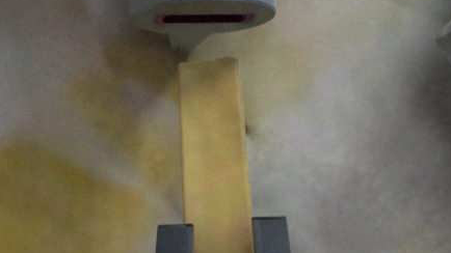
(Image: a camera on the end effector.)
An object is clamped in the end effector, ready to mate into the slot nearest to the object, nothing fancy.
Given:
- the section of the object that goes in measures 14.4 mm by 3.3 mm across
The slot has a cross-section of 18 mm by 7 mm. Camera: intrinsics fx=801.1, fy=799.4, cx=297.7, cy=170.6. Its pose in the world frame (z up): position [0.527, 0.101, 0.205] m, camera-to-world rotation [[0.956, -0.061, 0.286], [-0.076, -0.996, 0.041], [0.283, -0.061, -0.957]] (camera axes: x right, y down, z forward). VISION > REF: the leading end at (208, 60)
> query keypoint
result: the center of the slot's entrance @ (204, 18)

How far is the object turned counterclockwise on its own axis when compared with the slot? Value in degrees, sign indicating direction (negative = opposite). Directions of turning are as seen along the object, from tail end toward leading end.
17

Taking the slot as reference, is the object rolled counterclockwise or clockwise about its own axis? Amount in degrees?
counterclockwise, 17°
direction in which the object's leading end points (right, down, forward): [-0.09, -0.95, 0.29]

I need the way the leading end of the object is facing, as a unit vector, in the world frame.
[0.05, 0.97, -0.24]
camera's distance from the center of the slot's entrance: 17.7 cm
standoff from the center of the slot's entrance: 8.5 mm

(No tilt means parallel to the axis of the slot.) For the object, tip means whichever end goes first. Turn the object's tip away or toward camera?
toward
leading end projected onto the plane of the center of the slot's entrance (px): (205, 22)

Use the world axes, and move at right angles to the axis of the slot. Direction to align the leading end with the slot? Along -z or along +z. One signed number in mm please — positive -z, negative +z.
-3.2
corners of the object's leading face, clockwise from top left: (176, 60), (237, 54), (239, 60), (178, 66)
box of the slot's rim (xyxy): [160, 14, 248, 23]

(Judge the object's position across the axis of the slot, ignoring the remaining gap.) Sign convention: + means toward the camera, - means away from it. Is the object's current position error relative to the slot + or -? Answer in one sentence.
The error is -.
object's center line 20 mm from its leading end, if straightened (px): (214, 150)

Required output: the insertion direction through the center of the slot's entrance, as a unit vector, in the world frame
[0.00, 1.00, 0.00]
